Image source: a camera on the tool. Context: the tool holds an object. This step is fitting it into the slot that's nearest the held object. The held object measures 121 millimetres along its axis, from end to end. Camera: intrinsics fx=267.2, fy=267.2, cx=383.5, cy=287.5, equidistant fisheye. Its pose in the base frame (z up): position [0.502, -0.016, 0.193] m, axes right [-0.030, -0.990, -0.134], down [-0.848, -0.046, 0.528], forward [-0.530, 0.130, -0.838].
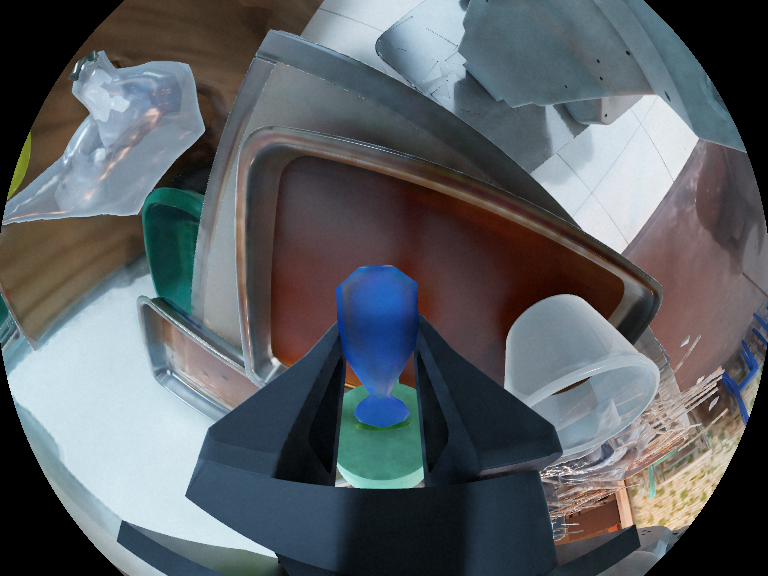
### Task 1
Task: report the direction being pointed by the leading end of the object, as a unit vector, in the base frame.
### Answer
[-0.99, 0.03, -0.10]
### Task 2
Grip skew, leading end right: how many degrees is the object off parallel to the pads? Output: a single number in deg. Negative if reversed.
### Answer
1
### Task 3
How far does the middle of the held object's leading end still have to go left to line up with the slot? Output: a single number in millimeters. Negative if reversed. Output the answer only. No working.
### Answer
0.2
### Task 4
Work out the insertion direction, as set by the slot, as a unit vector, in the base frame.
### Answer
[-1.00, 0.00, 0.00]
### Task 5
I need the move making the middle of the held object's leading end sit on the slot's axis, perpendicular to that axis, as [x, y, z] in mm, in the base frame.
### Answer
[0.0, 0.9, -3.6]
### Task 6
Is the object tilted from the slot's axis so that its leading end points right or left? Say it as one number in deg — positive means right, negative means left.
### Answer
-1
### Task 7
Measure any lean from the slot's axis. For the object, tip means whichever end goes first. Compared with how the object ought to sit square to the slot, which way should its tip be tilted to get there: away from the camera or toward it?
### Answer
Toward it
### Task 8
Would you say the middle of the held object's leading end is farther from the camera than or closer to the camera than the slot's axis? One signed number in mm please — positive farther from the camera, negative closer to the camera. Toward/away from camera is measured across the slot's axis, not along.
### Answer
-3.8
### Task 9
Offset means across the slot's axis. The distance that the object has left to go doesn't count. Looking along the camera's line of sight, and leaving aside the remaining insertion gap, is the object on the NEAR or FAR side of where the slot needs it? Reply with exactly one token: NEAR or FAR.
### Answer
NEAR
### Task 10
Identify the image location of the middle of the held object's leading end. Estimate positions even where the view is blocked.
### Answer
(382, 425)
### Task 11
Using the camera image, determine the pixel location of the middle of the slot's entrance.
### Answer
(382, 425)
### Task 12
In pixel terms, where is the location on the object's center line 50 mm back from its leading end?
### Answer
(381, 388)
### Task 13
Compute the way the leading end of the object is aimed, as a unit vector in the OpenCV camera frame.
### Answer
[0.01, 0.79, 0.62]
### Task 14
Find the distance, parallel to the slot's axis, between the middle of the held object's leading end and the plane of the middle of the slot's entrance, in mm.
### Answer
6.7 mm
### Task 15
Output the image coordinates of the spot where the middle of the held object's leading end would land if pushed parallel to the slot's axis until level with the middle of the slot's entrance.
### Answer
(382, 430)
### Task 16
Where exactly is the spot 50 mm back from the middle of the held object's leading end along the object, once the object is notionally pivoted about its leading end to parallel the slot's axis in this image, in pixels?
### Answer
(379, 380)
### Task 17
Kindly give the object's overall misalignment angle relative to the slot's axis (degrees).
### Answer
6 degrees
